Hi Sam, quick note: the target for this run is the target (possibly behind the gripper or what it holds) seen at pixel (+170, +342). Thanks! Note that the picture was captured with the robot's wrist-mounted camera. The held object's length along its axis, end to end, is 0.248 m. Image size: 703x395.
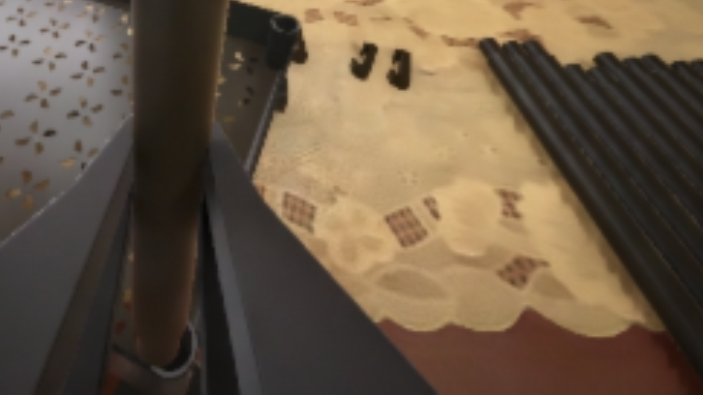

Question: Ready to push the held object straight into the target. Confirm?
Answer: No. Tilt the held object's tail end 6° toward the bottom of the picture, pivoting on its bottom. Shift the held object 4 mm to the right and 1 mm toward the top of the picture. Then guide it straight in.
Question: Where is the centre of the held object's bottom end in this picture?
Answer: (158, 341)
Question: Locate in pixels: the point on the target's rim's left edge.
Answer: (148, 341)
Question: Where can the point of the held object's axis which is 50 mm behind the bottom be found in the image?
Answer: (163, 252)
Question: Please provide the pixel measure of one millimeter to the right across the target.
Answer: 3.1
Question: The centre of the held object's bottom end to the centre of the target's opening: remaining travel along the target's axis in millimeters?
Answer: Unclear from this far: roughly 0 to 11 mm. A closer look would help.
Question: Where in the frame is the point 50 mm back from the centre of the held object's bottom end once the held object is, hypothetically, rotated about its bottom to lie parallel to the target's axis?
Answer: (159, 274)
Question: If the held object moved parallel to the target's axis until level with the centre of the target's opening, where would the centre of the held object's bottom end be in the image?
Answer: (158, 345)
